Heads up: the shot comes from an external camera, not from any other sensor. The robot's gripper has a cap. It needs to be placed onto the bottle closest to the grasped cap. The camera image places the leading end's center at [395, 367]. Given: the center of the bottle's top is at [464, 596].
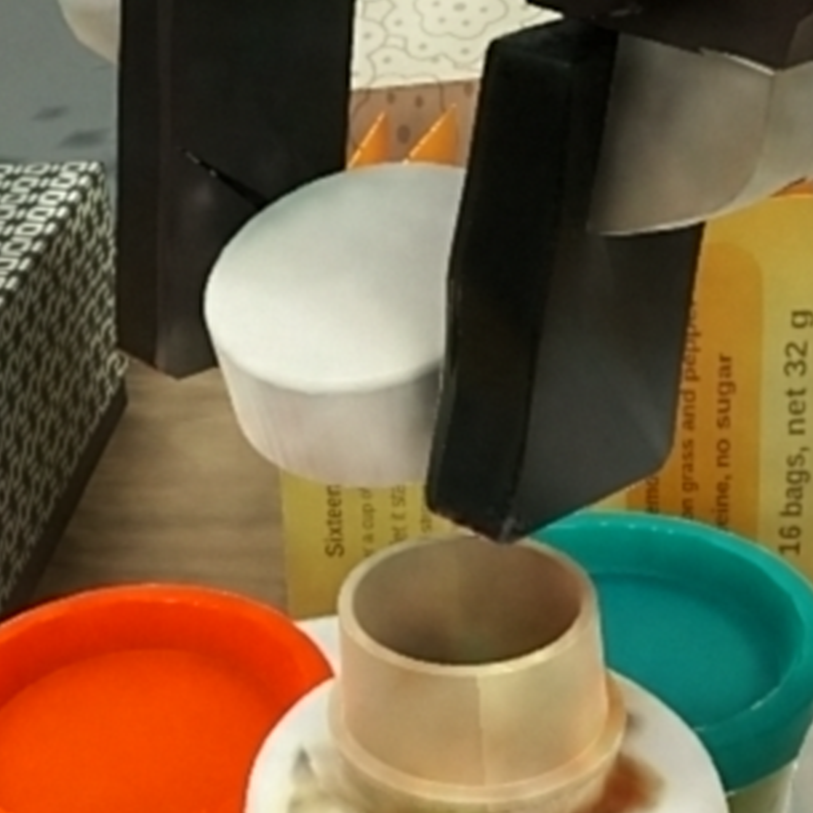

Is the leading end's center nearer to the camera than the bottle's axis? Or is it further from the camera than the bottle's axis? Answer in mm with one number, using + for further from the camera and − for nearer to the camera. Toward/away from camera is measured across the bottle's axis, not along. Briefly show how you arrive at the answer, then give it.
Leading end at [395, 367], bottle at [464, 596]
Gap along the axis ≈ 19.6 mm
Pushed straight on, it lands at [409, 565]
Its miss has a component of 32.6 px further from the camera
Scale that way ≈ 6.59 px/mm
Offset = 32.6 / 6.59 = 4.9 mm
Answer: 4.9

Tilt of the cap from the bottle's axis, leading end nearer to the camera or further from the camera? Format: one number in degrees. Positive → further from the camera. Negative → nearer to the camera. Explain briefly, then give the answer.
If it were straight, the cap would be seen about 63° from end-on
It's seen about 47° from end-on
Its back end leans 63 - 47 = 16° nearer to the camera, so its leading end points further from the camera
Answer: 16

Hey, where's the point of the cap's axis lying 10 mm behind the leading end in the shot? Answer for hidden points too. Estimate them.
[369, 277]

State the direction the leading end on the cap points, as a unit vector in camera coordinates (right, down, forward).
[0.32, 0.70, 0.64]

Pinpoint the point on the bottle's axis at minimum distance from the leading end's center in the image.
[453, 391]

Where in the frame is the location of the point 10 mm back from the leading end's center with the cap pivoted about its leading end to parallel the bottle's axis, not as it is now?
[386, 256]
